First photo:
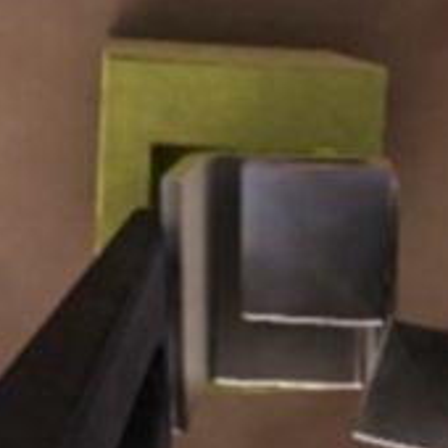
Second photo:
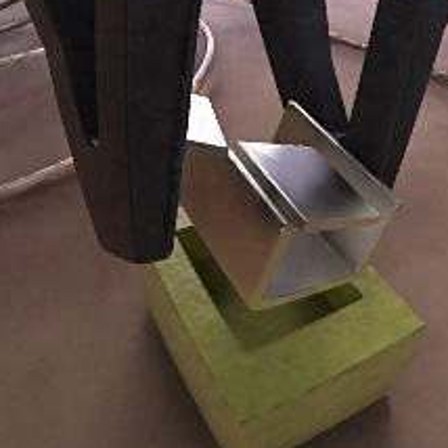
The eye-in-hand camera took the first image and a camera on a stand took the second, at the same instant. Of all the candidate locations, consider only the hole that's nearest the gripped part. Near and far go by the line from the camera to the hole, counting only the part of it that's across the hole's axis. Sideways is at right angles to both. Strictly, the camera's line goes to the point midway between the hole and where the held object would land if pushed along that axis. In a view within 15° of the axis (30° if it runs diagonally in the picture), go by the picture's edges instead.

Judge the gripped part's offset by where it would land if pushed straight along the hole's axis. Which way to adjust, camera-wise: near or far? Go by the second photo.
Far.

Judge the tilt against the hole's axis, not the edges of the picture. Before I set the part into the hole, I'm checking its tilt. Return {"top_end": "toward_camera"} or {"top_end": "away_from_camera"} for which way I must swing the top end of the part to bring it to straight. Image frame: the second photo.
{"top_end": "toward_camera"}

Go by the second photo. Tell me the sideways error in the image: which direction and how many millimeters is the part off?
Left, 2.1 mm

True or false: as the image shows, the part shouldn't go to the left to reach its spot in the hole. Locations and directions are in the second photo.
True

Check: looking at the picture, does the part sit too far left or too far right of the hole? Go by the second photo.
Too far left

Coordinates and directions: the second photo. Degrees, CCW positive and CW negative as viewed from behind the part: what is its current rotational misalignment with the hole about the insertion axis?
2.9°

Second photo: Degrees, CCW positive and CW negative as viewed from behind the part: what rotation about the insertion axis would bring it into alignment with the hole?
-2.9°

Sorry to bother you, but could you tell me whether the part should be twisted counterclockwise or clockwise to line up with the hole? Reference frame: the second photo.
Clockwise

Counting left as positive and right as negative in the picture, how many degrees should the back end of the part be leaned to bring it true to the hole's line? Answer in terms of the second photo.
14.2°

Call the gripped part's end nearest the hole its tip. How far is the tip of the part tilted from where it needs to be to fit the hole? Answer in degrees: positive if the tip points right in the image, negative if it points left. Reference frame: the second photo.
-14.2°

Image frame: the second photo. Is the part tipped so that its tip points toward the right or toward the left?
Its tip points toward the left.
